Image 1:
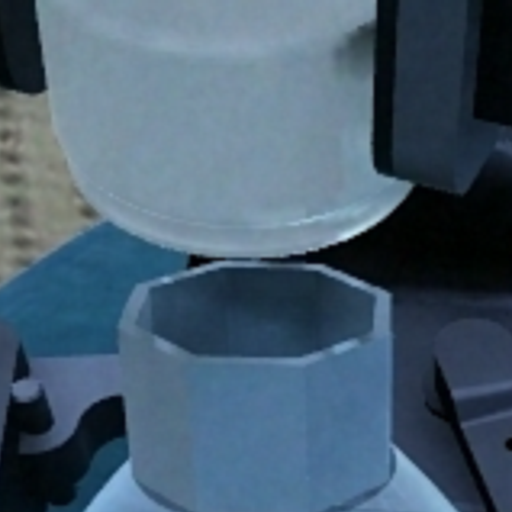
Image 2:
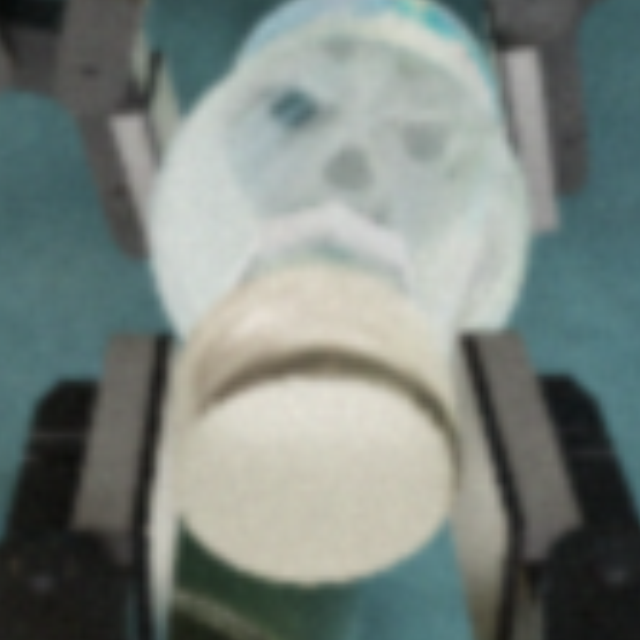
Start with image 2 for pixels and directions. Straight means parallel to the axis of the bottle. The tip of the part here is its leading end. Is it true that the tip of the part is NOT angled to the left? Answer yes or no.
no

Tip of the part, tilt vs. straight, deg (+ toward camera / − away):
16°

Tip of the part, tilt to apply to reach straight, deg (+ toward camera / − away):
-16°

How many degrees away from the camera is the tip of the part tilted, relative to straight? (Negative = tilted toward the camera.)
-16°
